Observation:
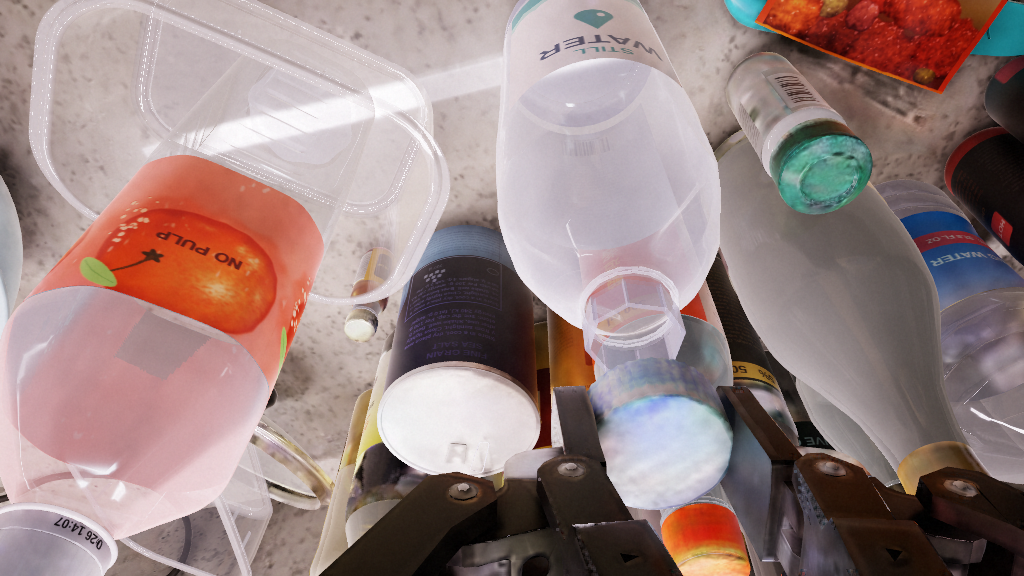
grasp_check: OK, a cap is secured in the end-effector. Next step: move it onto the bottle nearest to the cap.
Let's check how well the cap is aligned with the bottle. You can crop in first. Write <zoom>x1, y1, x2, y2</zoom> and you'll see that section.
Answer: <zoom>460, 216, 820, 576</zoom>
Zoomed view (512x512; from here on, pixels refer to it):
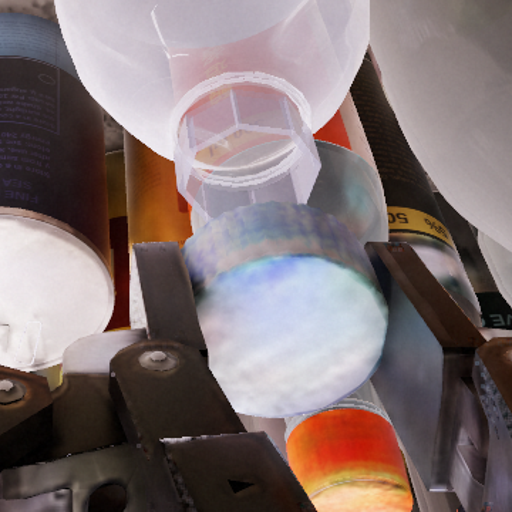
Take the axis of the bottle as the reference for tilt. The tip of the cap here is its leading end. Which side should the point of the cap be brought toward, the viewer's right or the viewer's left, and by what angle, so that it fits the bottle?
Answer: The viewer's right, 3°
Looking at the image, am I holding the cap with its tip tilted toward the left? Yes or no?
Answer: Yes
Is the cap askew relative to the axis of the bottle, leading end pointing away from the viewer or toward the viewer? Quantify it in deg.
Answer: Away, 10°
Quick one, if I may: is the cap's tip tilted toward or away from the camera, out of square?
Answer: Away
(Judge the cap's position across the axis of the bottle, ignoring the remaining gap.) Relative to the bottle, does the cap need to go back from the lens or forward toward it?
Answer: Back from the lens, 6.2 mm.
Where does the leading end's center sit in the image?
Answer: (267, 284)
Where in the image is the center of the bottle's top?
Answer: (248, 178)
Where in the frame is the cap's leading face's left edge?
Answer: (168, 303)
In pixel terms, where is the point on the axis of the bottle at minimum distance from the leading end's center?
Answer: (274, 308)
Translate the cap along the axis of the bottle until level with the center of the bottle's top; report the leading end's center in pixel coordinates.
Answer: (242, 154)
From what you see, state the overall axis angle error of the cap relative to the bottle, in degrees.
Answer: 10°
